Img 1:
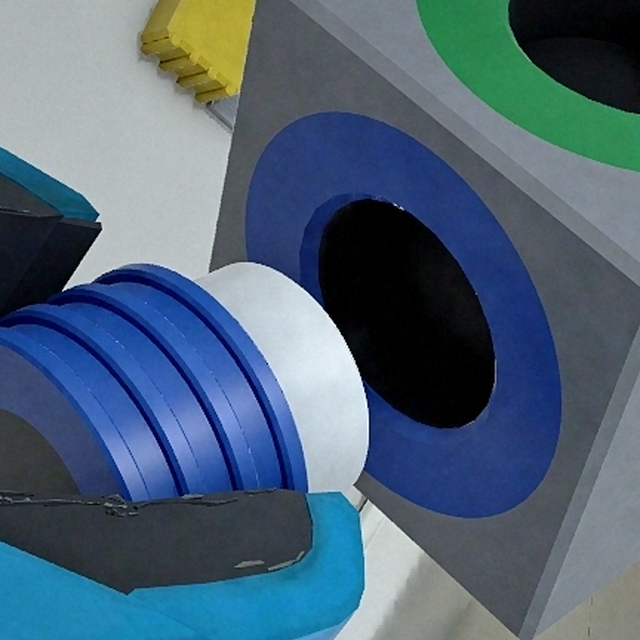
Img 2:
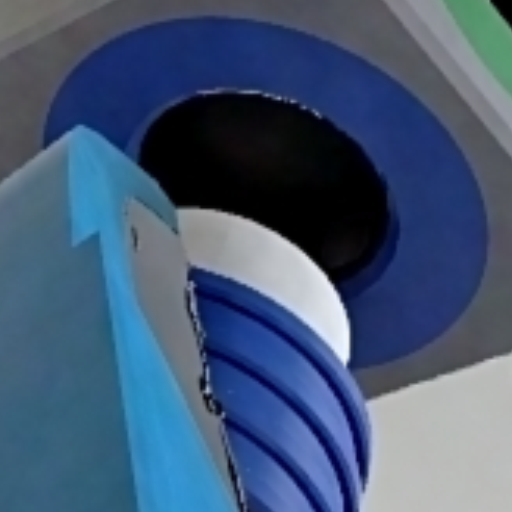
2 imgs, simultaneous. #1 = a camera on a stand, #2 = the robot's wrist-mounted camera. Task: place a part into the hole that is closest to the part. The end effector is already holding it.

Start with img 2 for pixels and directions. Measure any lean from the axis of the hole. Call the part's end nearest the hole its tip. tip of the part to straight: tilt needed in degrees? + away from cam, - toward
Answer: -3.5°
